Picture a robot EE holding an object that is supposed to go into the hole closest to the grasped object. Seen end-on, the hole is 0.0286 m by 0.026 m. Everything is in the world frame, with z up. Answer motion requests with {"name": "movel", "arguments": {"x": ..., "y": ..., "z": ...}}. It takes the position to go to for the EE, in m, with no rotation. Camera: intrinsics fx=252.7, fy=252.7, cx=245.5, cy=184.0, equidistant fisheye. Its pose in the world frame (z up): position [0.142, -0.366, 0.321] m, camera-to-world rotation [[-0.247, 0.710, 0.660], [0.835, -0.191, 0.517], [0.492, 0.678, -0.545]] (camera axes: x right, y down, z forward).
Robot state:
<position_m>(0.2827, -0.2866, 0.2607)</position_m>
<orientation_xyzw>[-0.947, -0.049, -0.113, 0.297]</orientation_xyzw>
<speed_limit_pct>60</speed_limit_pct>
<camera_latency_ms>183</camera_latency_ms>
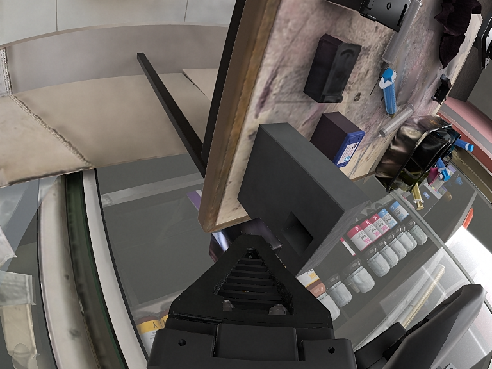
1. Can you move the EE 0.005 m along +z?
{"name": "movel", "arguments": {"x": 0.2827, "y": -0.2866, "z": 0.2657}}
